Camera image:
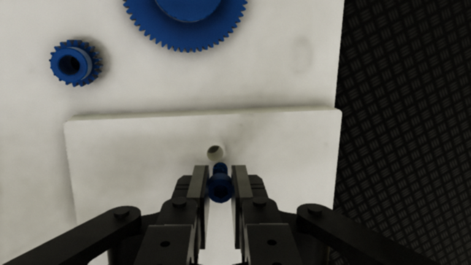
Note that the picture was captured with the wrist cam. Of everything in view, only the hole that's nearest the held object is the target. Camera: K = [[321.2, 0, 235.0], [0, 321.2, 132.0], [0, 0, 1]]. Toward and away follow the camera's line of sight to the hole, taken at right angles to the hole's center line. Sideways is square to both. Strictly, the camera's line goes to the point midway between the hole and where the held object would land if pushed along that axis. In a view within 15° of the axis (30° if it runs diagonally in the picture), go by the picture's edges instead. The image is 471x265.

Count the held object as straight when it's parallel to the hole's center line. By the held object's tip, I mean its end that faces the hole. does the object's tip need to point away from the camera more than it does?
no

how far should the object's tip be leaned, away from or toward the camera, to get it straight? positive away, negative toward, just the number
-4°

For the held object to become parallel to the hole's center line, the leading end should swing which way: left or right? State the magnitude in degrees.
left, 9 degrees

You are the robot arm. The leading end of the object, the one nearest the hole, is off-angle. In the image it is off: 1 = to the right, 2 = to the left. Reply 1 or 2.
1

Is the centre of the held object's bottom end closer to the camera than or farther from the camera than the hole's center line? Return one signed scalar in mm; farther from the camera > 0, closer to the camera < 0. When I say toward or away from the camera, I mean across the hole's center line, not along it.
+7.9

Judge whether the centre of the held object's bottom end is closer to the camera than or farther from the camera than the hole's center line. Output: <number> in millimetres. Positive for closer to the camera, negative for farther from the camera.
-7.9
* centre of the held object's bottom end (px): (220, 168)
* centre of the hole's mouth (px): (215, 153)
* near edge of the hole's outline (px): (211, 146)
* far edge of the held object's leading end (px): (222, 174)
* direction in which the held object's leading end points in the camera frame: [-0.05, -0.27, 0.96]
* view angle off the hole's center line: 21 degrees
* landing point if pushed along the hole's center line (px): (219, 166)
